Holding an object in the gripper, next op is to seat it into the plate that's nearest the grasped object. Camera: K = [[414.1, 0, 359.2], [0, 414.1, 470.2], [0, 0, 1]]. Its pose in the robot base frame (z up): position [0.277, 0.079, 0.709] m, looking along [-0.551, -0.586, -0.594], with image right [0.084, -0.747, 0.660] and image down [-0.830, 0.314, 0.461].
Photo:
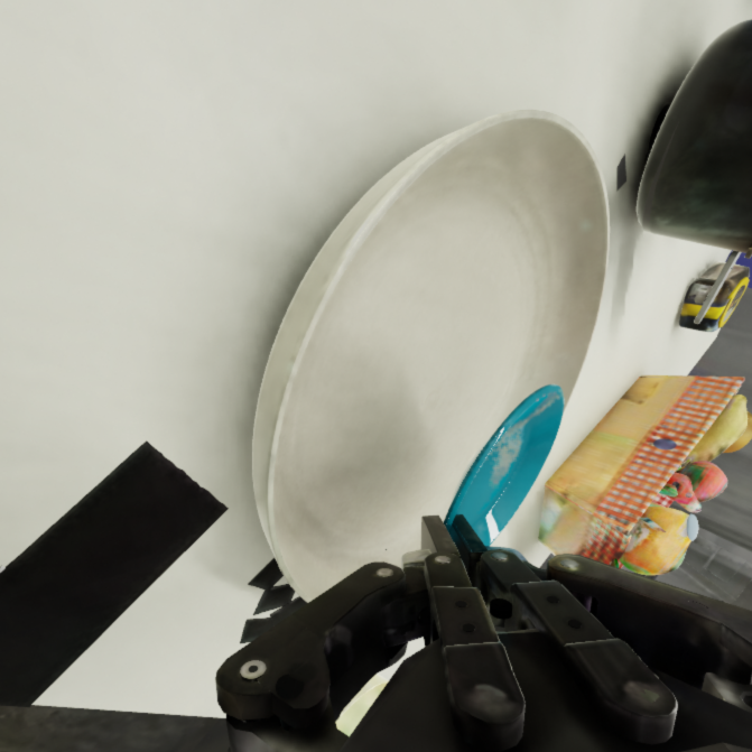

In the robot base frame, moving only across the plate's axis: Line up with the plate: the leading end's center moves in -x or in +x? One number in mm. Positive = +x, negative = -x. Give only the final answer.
10.2
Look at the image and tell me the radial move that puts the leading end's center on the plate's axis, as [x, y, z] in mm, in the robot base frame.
[10.2, -24.6, 0.0]
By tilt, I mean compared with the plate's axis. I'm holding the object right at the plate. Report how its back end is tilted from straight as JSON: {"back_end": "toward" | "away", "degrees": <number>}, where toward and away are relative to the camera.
{"back_end": "away", "degrees": 5}
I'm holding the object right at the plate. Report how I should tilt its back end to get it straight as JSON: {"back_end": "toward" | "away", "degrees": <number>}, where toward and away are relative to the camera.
{"back_end": "toward", "degrees": 5}
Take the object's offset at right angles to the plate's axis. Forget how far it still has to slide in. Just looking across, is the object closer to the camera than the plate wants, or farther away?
closer
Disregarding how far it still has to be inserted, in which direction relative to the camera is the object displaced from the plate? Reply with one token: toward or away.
toward
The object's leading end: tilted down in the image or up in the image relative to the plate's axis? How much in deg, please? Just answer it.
Up, 1°
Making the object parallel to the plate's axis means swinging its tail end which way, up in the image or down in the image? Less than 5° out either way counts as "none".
none
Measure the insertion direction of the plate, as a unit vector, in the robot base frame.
[0.00, 0.00, -1.00]
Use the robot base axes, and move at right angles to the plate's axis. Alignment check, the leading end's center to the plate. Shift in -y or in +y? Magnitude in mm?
-y, 24.6 mm
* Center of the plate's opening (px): [475, 422]
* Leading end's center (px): [484, 475]
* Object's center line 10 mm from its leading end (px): [503, 486]
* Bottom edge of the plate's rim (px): [369, 611]
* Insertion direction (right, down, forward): [-0.66, -0.46, 0.59]
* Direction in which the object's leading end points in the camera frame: [-0.70, -0.49, 0.52]
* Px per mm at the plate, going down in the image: 1.9
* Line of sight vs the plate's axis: 64°
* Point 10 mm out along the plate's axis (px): [491, 429]
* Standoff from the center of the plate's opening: 25.8 mm
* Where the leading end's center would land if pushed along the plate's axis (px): [442, 451]
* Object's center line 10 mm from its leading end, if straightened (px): [503, 485]
